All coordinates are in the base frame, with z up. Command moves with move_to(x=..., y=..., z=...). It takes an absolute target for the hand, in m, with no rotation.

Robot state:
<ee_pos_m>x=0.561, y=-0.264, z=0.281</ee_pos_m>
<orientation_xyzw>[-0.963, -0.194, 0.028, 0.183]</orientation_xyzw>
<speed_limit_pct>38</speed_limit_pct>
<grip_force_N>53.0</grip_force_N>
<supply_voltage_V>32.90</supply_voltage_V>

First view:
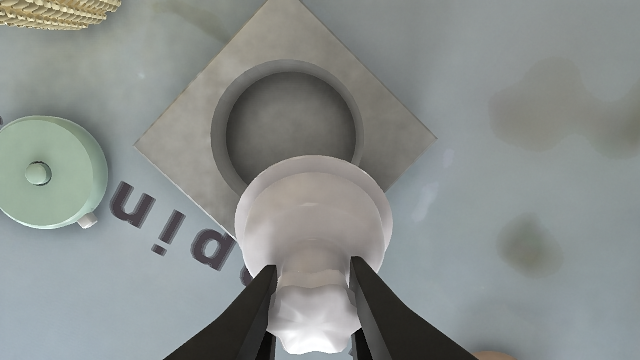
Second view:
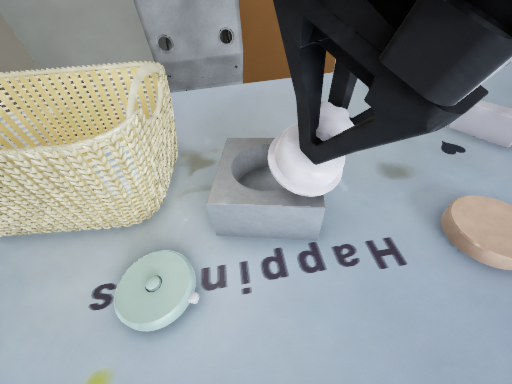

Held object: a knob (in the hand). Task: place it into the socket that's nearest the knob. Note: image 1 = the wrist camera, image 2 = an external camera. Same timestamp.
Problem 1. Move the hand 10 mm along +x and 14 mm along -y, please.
move_to(x=0.571, y=-0.278, z=0.281)

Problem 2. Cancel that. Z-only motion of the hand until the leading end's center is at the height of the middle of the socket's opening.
move_to(x=0.561, y=-0.264, z=0.266)

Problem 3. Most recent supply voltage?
32.90 V
